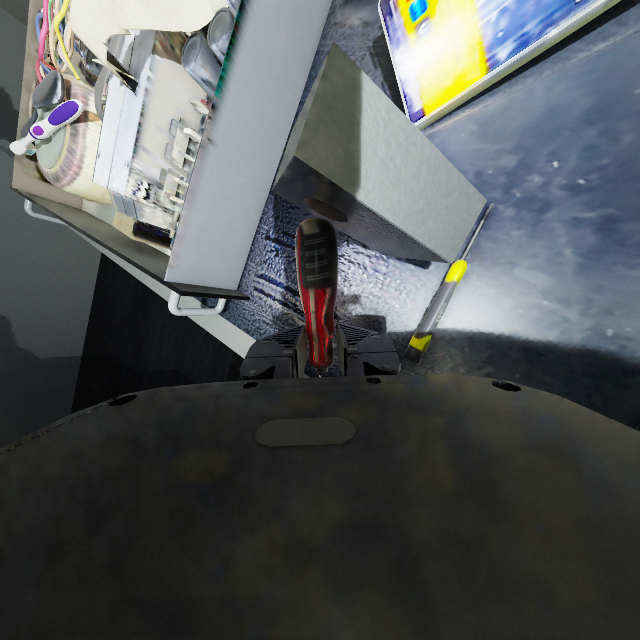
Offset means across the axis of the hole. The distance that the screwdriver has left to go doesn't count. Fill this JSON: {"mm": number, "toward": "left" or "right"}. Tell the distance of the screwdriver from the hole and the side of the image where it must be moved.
{"mm": 5.4, "toward": "right"}
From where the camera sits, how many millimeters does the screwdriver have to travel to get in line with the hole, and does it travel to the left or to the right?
5.4 mm, to the right
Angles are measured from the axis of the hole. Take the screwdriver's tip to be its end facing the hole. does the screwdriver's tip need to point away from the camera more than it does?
no
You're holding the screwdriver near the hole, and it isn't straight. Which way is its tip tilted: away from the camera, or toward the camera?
away
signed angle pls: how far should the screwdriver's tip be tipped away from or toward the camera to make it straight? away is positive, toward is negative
-3.4°
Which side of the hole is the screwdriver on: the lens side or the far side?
the far side
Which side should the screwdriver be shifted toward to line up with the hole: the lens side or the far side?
the lens side
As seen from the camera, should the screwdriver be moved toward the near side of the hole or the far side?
near
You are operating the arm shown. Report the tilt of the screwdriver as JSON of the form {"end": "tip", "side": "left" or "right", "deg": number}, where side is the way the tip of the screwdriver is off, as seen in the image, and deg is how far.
{"end": "tip", "side": "left", "deg": 25.7}
